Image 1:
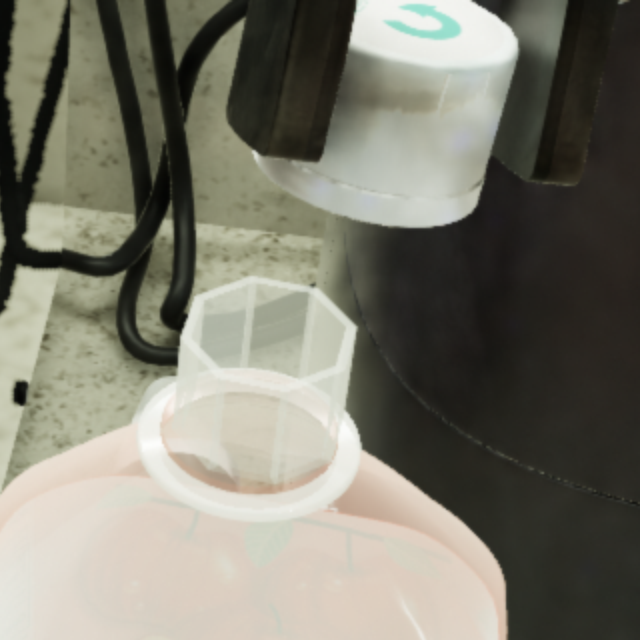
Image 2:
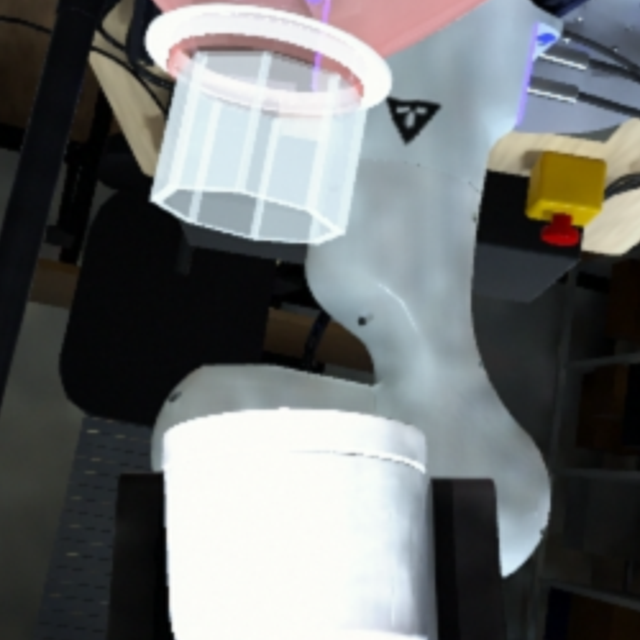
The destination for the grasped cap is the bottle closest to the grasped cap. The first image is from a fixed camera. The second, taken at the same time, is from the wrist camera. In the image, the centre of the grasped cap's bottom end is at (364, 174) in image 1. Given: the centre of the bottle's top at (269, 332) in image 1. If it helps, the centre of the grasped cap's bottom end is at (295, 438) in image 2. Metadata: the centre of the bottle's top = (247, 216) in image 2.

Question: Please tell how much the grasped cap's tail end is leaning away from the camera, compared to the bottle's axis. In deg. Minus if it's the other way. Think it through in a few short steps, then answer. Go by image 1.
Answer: Leading end at (364, 174)
20 mm back along its center line: (402, 38)
If it were straight, that would be at (382, 50)
The difference has a component of 17.4 px farther from the camera
At about 4.28 px/mm, that's 17.4 / 4.28 = 4.1 mm
Its tail end leans asin(4.1 / 20) = 12° that way, so its leading end points closer to the camera
So: 12
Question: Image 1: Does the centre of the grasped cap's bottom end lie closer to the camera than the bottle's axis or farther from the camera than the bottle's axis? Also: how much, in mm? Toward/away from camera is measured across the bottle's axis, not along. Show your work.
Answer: Image 1: leading end at (364, 174), bottle at (269, 332)
Image 2: leading end at (295, 438), bottle at (247, 216)
Let g be the gap along the axis, d the offset away from image 1's camera, and s the offset to the right in image 1
s ≈ 10.1 mm
In image 1 it looks 22.7 mm out along the axis: 0.76 g + 0.64 d - 0.01 s = 22.7
In image 2 it looks 24.8 mm out along the axis: 0.97 g - 0.23 d + 0.04 s = 24.8
Solving: g = 26.2 mm, d = 4.5 mm
So: farther, 4.5 mm
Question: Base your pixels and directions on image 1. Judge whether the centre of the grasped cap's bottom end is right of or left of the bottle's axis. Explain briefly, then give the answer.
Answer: Leading end at (364, 174), bottle at (269, 332)
Gap along the axis ≈ 26.1 mm
Pushed straight on, it lands at (343, 321)
Its miss has a component of 71.6 px right
Scale that way ≈ 7.11 px/mm
Offset = 71.6 / 7.11 = 10.1 mm
So: right
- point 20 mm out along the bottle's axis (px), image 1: (283, 220)
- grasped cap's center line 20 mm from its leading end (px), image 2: (292, 617)
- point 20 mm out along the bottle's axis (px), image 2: (216, 372)
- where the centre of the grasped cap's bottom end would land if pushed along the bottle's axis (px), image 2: (332, 228)
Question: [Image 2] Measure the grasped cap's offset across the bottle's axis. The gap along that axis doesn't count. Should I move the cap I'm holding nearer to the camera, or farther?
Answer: I should move it farther.
